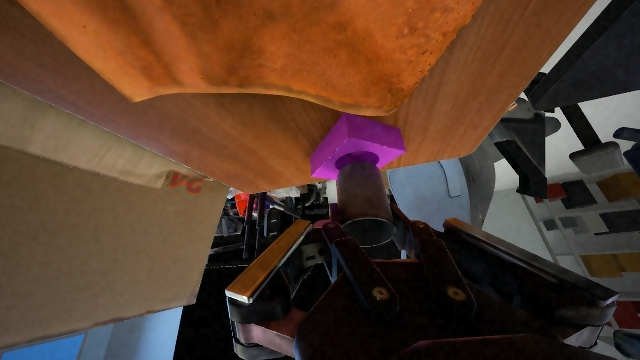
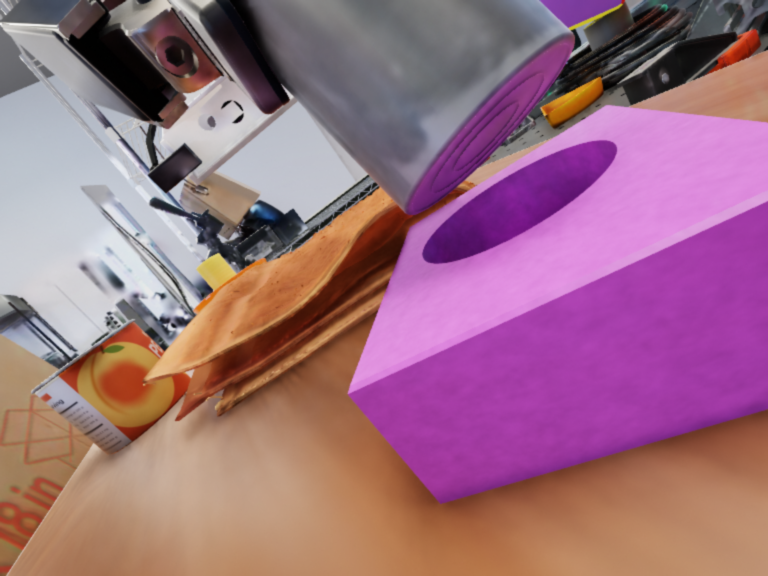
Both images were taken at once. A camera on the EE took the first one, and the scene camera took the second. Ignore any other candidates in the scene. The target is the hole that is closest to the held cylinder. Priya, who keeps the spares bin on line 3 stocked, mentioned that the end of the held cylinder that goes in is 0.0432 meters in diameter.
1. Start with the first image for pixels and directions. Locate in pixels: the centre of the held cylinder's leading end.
(358,177)
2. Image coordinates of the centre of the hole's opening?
(356,162)
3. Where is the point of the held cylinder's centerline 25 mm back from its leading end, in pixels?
(361,196)
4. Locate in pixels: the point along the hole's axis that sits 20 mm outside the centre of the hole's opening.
(359,181)
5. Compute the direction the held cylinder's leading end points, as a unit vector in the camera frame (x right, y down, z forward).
[0.05, -0.71, 0.70]
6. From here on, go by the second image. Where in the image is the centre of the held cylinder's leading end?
(485,139)
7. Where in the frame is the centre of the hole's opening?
(507,201)
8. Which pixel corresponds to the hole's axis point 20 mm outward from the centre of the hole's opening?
(460,120)
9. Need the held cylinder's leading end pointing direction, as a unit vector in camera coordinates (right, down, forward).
[0.67, 0.73, -0.09]
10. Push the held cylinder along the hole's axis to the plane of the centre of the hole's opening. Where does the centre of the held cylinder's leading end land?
(519,199)
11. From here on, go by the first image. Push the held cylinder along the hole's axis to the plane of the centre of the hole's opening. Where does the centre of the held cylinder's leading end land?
(356,164)
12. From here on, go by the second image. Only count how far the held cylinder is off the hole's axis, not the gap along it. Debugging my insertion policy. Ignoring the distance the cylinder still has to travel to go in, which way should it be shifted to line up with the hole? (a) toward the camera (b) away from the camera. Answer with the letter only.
b
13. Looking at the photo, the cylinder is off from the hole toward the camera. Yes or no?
Yes
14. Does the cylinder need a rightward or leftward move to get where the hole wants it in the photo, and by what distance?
Leftward, 2.4 mm
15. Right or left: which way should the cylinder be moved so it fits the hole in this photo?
left
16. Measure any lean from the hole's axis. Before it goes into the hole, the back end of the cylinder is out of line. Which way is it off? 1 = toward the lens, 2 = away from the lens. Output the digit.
2
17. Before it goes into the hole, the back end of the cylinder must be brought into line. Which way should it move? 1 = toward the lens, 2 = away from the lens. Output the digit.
1
